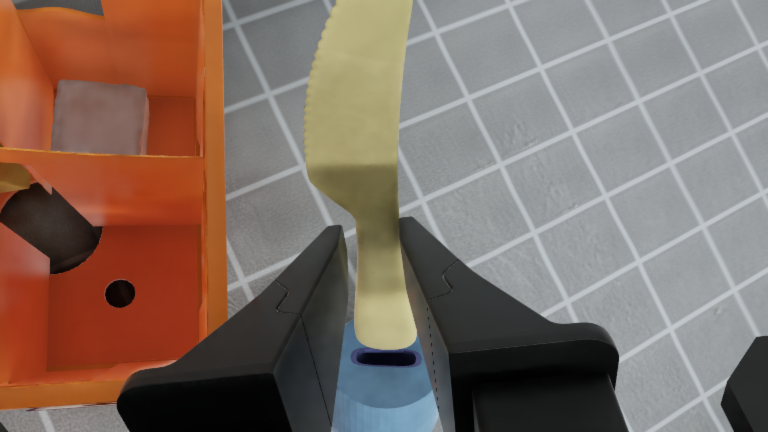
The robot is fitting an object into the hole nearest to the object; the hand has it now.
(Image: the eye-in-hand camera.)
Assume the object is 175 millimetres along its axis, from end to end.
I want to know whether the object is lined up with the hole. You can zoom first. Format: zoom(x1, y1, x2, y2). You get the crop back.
zoom(200, 102, 530, 432)
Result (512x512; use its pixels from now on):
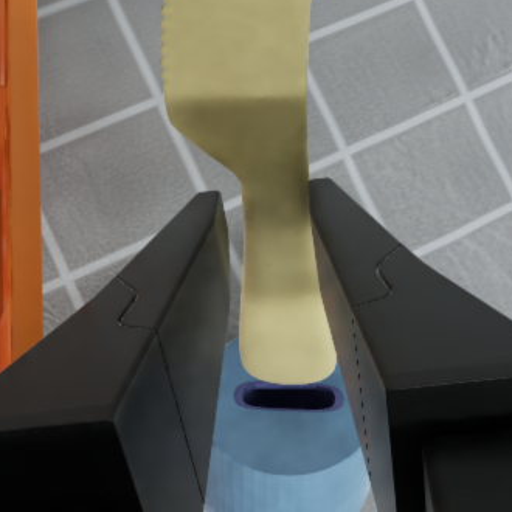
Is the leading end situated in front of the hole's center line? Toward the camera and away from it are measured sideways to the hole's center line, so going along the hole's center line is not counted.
Yes
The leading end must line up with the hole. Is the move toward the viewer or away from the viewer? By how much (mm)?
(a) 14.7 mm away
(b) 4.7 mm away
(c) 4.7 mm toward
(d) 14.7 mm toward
b
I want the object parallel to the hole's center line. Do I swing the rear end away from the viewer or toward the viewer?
Away
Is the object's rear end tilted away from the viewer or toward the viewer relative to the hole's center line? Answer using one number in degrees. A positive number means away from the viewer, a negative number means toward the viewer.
-15
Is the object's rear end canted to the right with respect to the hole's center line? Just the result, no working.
No
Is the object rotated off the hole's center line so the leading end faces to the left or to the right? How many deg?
Right, 3°
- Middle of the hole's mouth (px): x=288, y=395
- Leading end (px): x=290, y=378
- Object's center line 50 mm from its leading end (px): x=281, y=287
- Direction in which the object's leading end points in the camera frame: [0.04, 0.53, 0.85]
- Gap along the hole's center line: 13.8 mm
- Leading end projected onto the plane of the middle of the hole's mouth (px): x=289, y=411
